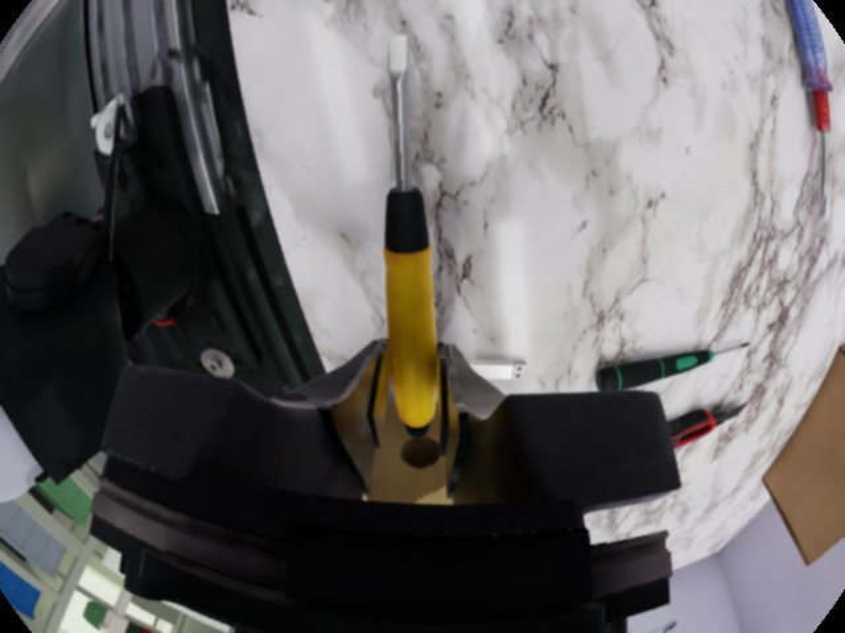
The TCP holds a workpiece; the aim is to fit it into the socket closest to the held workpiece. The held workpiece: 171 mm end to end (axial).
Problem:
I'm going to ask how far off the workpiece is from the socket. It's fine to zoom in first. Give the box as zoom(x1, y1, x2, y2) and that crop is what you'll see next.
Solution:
zoom(350, 300, 550, 500)
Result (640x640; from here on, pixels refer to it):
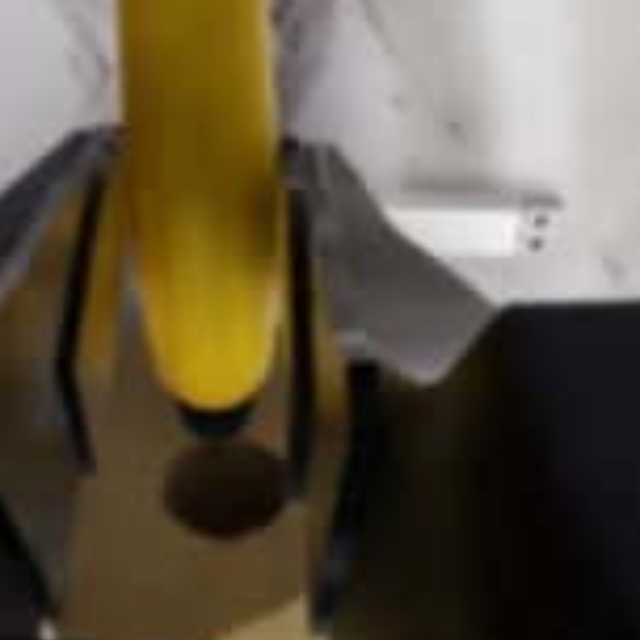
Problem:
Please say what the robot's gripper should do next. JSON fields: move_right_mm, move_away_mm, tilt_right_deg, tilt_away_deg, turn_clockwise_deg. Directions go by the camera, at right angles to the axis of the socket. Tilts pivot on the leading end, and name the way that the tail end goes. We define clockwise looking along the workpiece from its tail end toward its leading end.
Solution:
{"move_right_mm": 0.2, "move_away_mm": -0.3, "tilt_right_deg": -2, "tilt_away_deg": 5, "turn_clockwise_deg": 0}
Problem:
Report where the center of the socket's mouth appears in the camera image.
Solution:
x=225, y=486
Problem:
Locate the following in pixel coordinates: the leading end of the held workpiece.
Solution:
x=216, y=423
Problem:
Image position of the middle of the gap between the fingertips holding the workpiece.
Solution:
x=202, y=136
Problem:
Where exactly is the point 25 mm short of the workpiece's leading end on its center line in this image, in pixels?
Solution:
x=210, y=324
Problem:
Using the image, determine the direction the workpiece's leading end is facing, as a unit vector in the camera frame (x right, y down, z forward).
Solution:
[0.03, 0.82, 0.57]
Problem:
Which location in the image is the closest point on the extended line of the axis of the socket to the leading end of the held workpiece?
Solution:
x=218, y=424
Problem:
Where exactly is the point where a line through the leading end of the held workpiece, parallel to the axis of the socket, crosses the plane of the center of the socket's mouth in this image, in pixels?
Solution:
x=224, y=485
